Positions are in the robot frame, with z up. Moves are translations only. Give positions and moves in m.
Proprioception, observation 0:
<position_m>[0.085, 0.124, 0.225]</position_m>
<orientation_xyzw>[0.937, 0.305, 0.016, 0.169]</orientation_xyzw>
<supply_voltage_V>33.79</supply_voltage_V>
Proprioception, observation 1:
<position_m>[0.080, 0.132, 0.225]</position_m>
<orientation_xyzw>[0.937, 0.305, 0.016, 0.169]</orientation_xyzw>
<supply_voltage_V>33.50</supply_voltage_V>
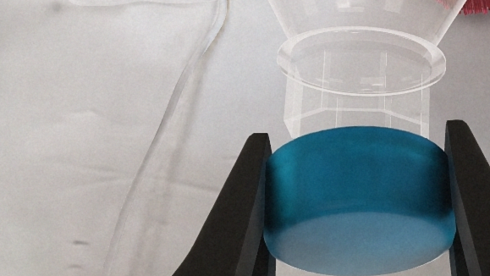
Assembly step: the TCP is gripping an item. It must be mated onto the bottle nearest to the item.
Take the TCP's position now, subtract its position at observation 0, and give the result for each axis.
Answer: [-0.005, 0.008, 0.000]
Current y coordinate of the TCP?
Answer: 0.132
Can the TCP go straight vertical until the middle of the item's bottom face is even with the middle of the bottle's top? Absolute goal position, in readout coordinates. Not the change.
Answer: [0.080, 0.132, 0.218]
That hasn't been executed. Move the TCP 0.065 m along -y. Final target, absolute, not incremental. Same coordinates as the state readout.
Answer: [0.080, 0.067, 0.225]
